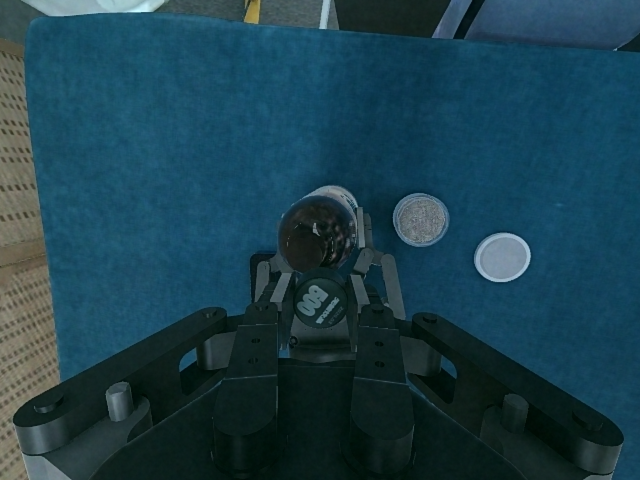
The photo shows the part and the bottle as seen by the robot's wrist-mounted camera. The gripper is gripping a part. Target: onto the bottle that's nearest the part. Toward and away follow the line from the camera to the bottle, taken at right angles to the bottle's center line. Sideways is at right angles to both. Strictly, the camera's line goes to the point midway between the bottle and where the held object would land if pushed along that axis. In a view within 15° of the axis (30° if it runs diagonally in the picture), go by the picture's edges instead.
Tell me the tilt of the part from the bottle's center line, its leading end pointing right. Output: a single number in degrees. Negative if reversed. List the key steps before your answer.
Leading end at x=320, y=291
10 mm back along its center line: x=320, y=299
If it were straight, that would be at x=318, y=299
The difference has a component of 2.2 px right
At about 1.96 px/mm, that's 2.2 / 1.96 = 1.1 mm
Its rear end leans asin(1.1 / 10) = 6° that way, so its leading end points left
=> -6
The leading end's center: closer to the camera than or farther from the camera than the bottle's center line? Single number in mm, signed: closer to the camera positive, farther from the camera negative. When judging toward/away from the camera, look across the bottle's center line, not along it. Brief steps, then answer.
Leading end at x=320, y=291, bottle at x=304, y=255
Gap along the axis ≈ 32.7 mm
Pushed straight on, it lands at x=327, y=270
Its miss has a component of 3.4 px farther from the camera
Scale that way ≈ 1.45 px/mm
Offset = 3.4 / 1.45 = 2.3 mm
=> -2.3
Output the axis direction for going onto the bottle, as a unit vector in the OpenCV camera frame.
[0.14, -0.24, 0.96]
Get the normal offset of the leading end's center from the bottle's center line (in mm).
18.4 mm
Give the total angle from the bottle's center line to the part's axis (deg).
7°
